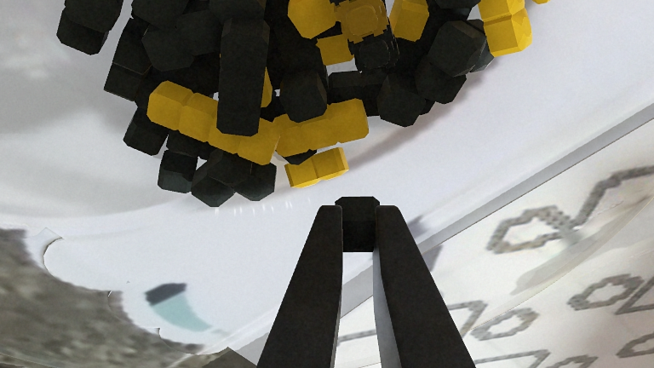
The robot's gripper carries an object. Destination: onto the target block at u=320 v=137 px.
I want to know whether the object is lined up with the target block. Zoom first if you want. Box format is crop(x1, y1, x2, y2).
crop(210, 40, 460, 290)
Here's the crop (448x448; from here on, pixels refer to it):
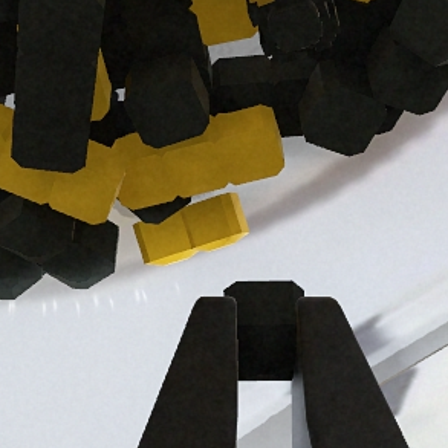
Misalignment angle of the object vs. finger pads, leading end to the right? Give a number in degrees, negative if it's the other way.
0
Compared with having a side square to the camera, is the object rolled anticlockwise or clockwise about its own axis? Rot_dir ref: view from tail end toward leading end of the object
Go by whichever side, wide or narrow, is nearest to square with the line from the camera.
Clockwise
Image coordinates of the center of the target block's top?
(196, 174)
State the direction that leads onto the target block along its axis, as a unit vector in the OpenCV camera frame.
[-0.02, -0.66, 0.75]
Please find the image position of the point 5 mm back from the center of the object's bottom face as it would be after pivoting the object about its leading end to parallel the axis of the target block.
(266, 343)
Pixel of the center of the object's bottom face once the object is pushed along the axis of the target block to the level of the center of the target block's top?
(251, 183)
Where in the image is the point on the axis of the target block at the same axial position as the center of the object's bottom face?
(200, 300)
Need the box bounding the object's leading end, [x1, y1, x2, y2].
[223, 280, 304, 337]
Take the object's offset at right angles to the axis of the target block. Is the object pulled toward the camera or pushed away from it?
pushed
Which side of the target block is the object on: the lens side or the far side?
the far side
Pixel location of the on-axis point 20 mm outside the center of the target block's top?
(199, 286)
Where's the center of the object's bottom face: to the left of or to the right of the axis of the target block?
Right
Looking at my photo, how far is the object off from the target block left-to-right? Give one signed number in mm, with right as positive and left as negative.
+6.7 mm
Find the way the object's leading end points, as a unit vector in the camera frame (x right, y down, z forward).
[0.00, -0.67, 0.74]
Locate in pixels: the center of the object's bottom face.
(263, 309)
